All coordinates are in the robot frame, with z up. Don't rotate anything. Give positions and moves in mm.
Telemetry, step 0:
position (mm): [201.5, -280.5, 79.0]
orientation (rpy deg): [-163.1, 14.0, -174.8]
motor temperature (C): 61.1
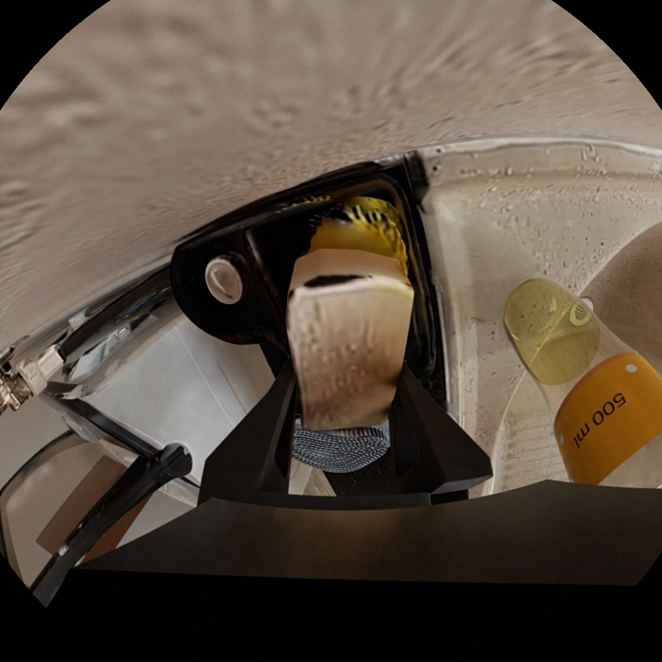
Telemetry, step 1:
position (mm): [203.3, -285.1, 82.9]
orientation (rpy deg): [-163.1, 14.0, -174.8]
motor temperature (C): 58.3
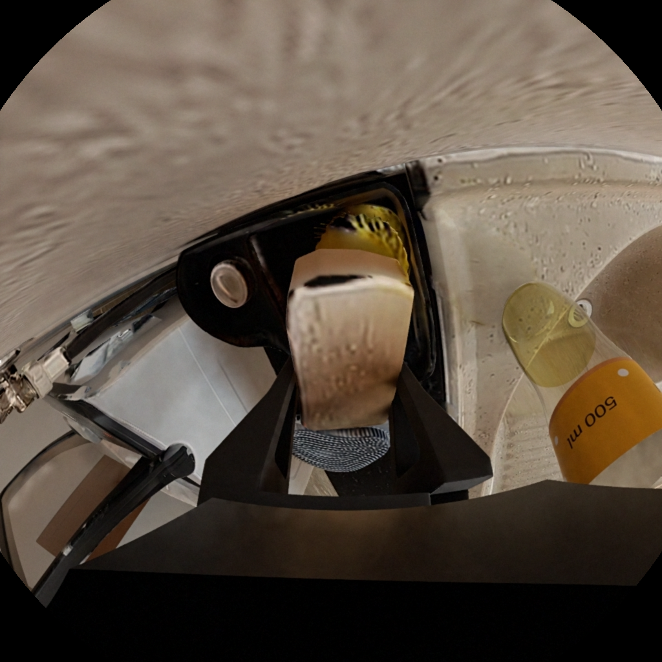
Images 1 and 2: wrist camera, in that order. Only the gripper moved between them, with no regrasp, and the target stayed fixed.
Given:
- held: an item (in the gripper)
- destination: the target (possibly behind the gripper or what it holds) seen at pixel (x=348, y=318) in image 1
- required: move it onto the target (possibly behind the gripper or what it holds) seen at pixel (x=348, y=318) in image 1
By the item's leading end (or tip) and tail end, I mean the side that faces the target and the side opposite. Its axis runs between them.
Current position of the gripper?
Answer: [203.3, -285.1, 82.9]

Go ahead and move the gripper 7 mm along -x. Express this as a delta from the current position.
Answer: [-7.0, 0.0, 0.0]

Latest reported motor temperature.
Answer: 58.3 C

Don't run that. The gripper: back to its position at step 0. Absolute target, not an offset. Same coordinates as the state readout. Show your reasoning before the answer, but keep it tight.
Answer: Now at [203.3, -285.1, 82.9]
Move by [-1.8, 4.6, -3.9]
x: 203.3 - 1.8 = 201.5
y: -285.1 + 4.6 = -280.5
z: 82.9 - 3.9 = 79.0
Answer: [201.5, -280.5, 79.0]
